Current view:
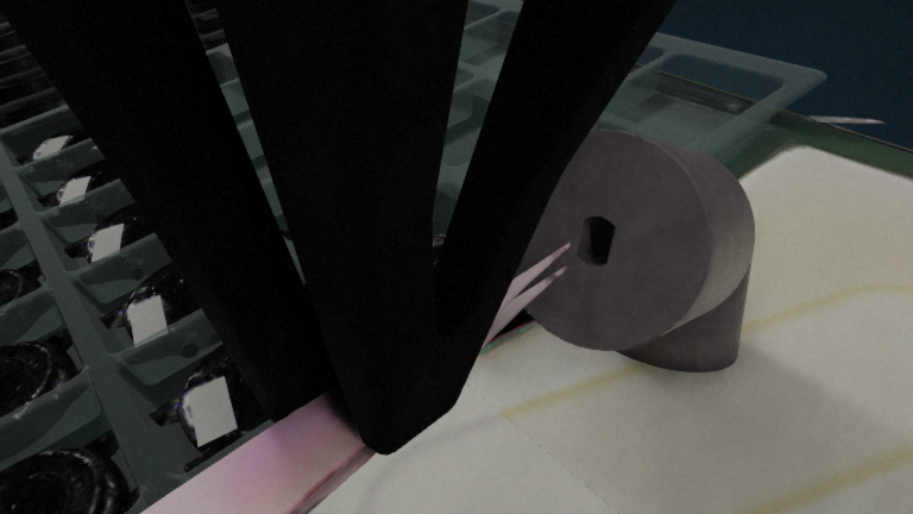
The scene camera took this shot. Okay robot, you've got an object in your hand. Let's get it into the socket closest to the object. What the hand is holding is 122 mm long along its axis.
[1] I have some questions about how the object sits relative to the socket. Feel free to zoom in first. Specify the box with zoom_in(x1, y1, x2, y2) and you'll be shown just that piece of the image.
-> zoom_in(500, 190, 650, 340)
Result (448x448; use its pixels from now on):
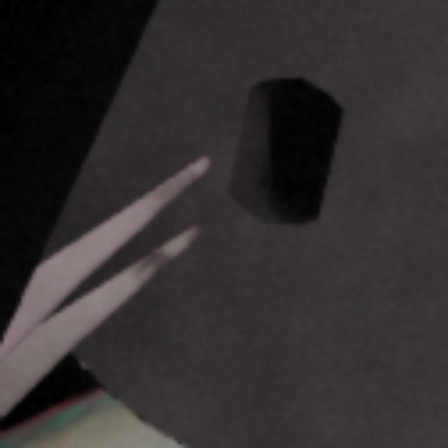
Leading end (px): (200, 197)
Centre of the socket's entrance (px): (284, 151)
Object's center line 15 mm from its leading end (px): (105, 268)
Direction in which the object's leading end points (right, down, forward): [0.52, -0.29, 0.80]
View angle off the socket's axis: 23 degrees
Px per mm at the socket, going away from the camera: 14.1
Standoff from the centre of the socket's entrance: 0.9 mm
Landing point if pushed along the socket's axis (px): (206, 196)
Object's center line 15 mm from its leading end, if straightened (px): (96, 213)

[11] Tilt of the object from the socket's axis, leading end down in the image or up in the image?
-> Up

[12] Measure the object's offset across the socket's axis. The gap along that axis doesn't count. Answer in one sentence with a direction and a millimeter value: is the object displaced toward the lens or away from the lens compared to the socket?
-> It is displaced 6.1 mm away from the lens.

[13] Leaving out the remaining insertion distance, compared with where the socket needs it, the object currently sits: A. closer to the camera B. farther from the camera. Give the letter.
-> B
